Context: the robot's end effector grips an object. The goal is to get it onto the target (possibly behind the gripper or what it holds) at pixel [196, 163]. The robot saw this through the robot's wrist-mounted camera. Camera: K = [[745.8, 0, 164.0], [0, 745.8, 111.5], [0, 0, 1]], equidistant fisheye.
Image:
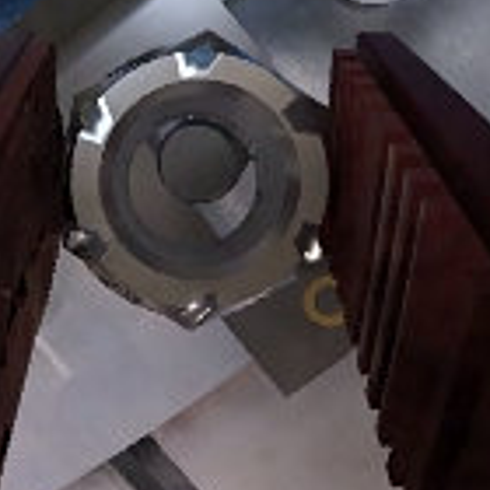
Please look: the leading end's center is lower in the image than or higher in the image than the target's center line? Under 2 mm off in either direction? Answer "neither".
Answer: neither
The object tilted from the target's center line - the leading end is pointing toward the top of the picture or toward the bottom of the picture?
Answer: down
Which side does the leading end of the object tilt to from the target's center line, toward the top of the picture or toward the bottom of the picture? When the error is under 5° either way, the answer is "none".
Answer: down
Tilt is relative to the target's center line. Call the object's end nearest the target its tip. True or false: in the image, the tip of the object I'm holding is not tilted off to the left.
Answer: False
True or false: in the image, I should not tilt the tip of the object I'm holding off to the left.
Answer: True
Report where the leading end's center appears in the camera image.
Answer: (192, 181)
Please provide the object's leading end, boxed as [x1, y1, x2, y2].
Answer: [59, 49, 324, 314]
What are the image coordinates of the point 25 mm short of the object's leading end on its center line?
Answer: (200, 179)
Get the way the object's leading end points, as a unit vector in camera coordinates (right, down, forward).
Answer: [0.01, 0.10, 1.00]
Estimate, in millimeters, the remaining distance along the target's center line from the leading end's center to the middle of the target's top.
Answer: Hard to tell from nearly end-on: probably 31 to 45 mm. A look from the side would settle it.
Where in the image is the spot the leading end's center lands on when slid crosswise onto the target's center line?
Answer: (160, 186)
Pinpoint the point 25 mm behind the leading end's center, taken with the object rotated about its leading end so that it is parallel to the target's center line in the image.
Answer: (156, 211)
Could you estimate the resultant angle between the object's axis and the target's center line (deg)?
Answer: 11°
